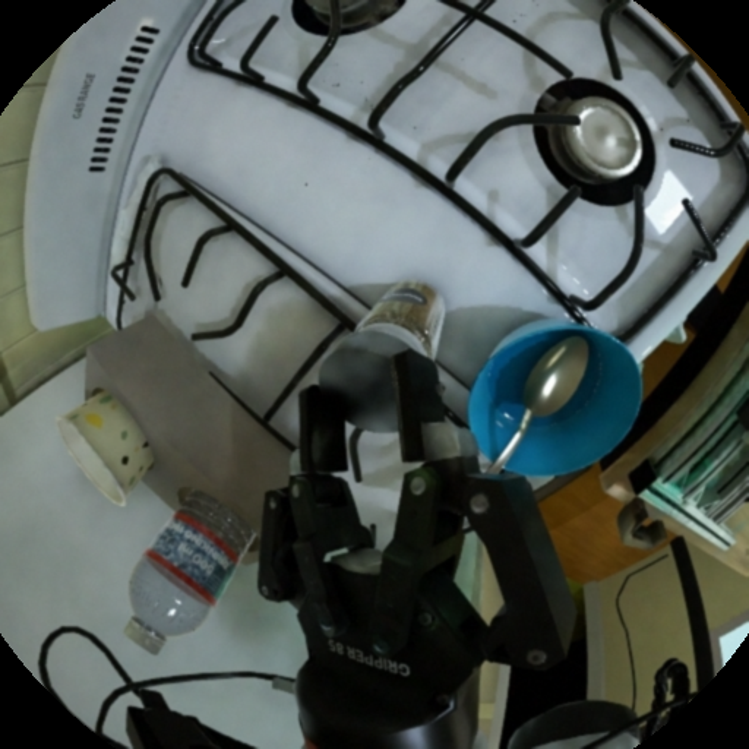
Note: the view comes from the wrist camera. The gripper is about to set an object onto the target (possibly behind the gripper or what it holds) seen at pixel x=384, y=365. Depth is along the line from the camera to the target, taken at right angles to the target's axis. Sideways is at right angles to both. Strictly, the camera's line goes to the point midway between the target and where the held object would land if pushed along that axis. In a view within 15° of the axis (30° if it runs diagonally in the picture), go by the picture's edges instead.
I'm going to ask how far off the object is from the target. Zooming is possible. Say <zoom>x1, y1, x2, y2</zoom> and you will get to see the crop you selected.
<zoom>310, 310, 460, 460</zoom>
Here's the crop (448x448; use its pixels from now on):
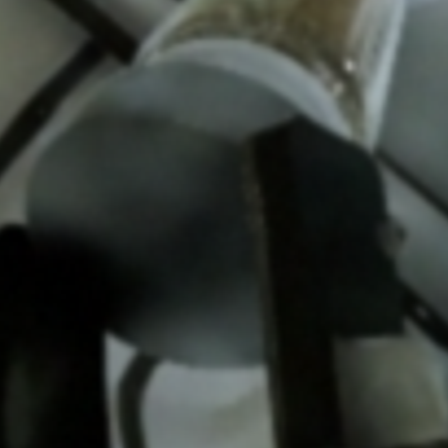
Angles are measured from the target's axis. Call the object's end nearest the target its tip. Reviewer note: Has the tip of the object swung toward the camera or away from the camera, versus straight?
The tip has swung 9° toward the camera.
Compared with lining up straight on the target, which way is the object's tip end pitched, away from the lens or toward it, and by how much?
Toward the lens, 9°
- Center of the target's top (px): (223, 167)
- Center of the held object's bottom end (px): (205, 195)
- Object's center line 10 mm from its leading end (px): (182, 239)
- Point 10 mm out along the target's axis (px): (206, 199)
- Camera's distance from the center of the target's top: 14.3 cm
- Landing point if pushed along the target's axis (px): (221, 166)
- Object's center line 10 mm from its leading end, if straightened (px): (186, 231)
